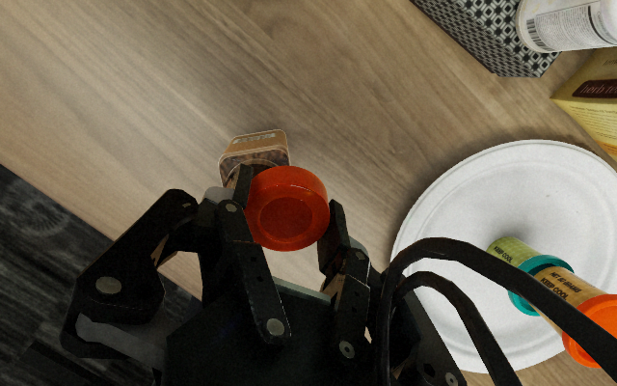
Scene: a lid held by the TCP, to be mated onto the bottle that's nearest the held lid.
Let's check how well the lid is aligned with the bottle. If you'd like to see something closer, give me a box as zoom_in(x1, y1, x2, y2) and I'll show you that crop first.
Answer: zoom_in(210, 130, 410, 330)
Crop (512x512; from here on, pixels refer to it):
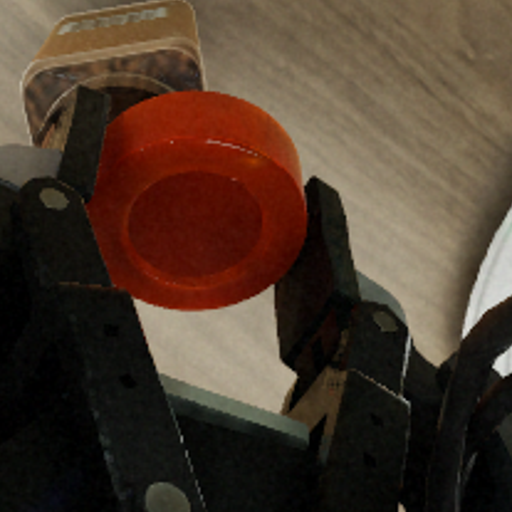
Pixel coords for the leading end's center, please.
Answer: [194, 181]
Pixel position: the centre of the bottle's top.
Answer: [119, 170]
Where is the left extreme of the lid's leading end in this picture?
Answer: [85, 177]
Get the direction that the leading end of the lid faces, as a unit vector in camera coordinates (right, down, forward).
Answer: [-0.06, -0.57, 0.82]
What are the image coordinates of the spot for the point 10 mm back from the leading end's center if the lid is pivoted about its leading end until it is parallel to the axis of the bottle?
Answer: [195, 197]
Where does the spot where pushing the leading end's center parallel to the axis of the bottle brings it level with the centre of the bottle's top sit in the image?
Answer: [193, 168]
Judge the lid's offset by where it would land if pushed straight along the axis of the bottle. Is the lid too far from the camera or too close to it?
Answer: Too close to the camera, by 1 mm.
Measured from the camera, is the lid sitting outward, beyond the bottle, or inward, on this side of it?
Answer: Inward
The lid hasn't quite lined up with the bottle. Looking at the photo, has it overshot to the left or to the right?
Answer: It has overshot to the right.
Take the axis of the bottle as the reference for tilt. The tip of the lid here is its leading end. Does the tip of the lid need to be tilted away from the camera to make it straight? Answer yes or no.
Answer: yes
